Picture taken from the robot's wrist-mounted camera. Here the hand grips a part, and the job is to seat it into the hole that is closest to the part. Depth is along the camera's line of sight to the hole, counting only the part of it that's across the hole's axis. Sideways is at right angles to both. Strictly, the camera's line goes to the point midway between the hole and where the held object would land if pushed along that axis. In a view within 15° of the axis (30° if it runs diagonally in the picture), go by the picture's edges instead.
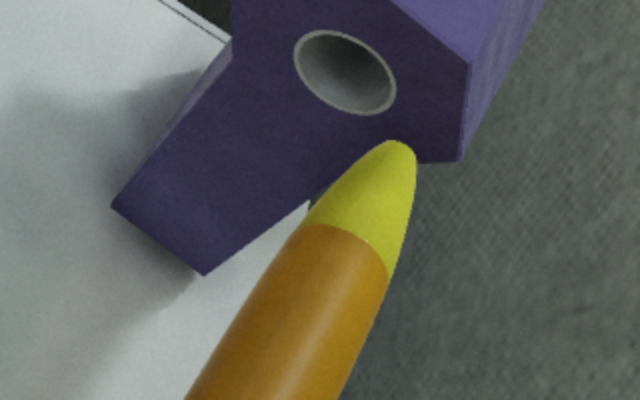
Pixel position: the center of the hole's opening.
(344, 73)
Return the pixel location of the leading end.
(398, 154)
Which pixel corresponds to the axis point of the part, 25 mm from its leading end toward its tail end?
(301, 332)
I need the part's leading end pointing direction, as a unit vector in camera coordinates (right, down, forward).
[0.37, -0.66, 0.65]
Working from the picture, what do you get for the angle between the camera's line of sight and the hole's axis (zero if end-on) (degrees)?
51 deg
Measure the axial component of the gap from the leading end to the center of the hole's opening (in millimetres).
10 mm
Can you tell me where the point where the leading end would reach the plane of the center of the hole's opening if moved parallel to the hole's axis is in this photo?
(435, 88)
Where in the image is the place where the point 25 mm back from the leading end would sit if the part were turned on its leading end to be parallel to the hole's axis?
(293, 338)
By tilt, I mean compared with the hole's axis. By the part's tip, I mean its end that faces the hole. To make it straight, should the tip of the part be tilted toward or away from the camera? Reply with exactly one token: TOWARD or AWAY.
TOWARD
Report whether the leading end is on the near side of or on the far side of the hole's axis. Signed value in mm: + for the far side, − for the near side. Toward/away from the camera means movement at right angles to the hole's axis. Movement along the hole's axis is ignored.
-6
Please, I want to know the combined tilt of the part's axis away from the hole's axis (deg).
4 deg
